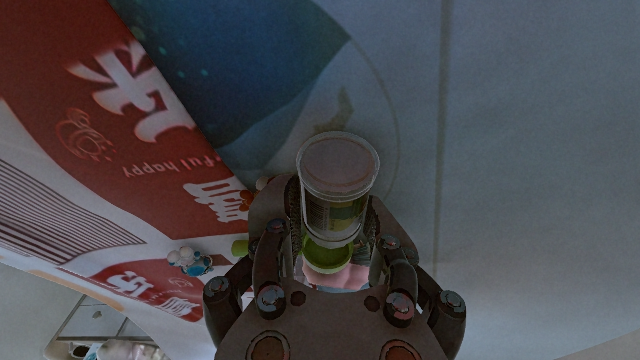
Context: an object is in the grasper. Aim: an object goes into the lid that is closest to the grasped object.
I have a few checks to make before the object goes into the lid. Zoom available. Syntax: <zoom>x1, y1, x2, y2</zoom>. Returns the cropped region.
<zoom>210, 90, 410, 290</zoom>
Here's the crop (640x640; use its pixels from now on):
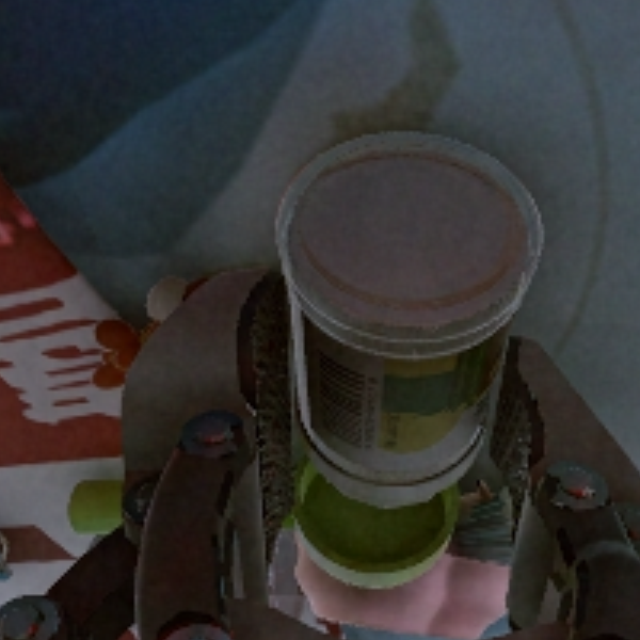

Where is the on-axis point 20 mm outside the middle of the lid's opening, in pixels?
(378, 449)

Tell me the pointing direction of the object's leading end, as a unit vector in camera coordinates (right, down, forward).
[-0.01, 0.61, 0.79]

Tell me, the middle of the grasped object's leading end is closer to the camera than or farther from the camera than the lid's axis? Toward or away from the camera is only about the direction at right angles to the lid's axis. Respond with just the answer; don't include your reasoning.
Farther

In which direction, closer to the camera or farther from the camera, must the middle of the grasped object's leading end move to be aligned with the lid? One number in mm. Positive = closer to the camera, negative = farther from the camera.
+2.3

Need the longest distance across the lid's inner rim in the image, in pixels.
150 px

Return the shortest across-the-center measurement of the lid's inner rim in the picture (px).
133 px

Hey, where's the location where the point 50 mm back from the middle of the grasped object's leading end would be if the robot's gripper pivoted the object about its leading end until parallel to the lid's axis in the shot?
(402, 285)

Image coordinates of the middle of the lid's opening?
(375, 491)

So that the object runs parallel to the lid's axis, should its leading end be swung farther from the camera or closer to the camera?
Closer

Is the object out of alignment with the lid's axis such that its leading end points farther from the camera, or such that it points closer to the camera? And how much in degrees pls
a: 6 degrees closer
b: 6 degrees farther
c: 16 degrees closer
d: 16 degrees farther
b

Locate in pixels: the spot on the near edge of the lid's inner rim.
(368, 564)

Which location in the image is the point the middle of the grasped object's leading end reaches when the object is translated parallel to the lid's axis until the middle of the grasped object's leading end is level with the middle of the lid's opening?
(383, 484)

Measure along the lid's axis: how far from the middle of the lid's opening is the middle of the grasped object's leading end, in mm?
23.9 mm

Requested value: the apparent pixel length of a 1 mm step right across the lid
3.9

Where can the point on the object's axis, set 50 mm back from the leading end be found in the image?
(400, 306)

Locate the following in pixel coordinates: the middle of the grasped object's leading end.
(387, 432)
